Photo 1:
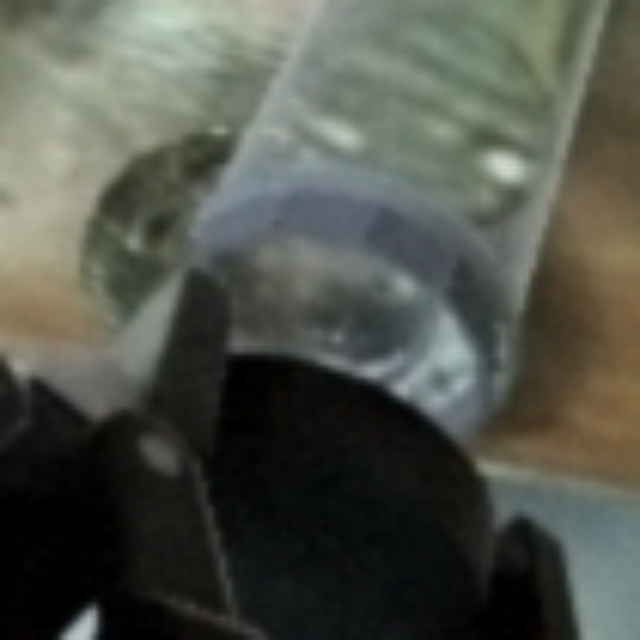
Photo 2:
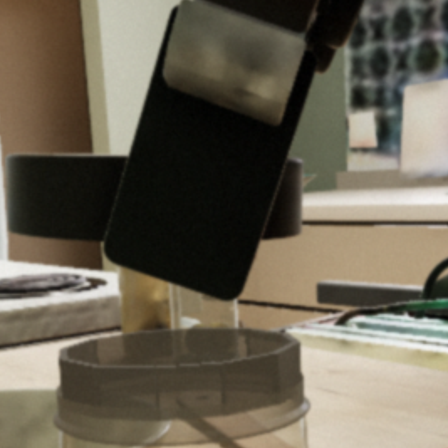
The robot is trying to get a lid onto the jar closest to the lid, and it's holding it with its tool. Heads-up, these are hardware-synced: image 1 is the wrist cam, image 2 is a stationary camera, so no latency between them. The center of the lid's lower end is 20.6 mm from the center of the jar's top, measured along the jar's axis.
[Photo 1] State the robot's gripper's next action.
Tilt the lid's back end 3.6° away from the camera, pivoting on its leading end. Move the lid 2.7 mm left and 3.6 mm towards the camera. Then slide it straight on.
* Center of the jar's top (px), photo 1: (324, 359)
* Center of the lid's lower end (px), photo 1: (292, 503)
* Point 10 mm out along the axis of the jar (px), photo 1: (302, 415)
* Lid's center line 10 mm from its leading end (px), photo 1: (272, 567)
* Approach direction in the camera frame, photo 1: [0.26, -0.65, 0.71]
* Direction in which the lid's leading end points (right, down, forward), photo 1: [0.21, -0.62, 0.75]
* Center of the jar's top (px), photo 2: (178, 344)
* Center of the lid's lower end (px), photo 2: (155, 231)
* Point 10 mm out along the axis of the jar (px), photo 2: (174, 288)
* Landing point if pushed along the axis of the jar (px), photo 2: (164, 348)
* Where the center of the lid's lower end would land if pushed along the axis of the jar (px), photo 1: (337, 383)
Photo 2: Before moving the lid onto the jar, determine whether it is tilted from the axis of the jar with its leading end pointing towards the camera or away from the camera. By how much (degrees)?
Away, 0.5°
